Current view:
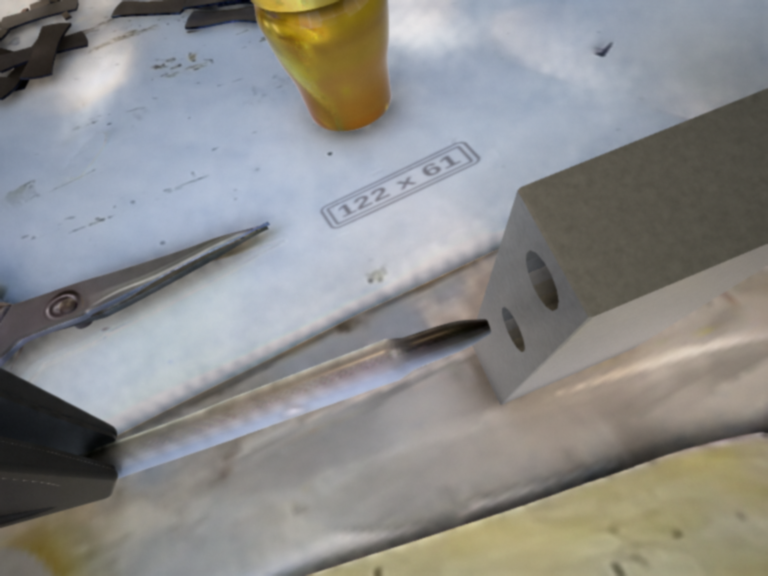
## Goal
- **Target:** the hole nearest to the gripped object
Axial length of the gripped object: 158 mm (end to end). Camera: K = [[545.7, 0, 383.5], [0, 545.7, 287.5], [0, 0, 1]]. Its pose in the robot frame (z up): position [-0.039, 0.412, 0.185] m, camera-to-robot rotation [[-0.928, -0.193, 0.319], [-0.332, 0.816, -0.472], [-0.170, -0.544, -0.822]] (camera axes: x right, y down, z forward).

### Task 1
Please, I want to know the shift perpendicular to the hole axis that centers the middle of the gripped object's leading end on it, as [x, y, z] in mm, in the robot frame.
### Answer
[-2.3, 2.7, 0.8]
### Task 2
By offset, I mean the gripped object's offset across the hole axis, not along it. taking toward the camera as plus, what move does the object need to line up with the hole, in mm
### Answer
+2.3 mm
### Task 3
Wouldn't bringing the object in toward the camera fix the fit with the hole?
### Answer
Yes
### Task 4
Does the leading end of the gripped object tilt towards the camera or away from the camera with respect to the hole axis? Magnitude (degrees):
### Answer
4° towards
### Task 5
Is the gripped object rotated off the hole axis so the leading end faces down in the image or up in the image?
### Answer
Down
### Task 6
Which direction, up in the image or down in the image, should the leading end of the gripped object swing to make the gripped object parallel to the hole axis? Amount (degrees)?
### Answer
3° up
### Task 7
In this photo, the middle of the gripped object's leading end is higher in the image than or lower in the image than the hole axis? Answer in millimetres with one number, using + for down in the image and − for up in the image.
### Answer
-2.8
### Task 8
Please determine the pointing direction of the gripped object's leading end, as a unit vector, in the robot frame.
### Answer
[-0.82, -0.58, 0.04]
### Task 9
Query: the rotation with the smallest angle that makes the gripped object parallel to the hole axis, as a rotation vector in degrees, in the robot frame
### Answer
[1, -2, 5]
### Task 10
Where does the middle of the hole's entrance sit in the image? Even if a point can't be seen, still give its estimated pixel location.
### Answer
(512, 329)
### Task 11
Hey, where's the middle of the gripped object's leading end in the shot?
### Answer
(489, 325)
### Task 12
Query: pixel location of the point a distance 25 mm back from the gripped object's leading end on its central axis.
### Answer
(388, 361)
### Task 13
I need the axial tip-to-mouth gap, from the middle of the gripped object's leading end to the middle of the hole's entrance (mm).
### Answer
4.1
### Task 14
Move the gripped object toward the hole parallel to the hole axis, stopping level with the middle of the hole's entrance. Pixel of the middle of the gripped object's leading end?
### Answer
(505, 319)
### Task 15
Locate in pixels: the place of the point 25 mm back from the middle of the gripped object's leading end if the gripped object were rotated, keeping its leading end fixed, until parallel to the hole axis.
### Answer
(390, 366)
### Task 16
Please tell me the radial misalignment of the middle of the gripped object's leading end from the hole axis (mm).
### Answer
3.6
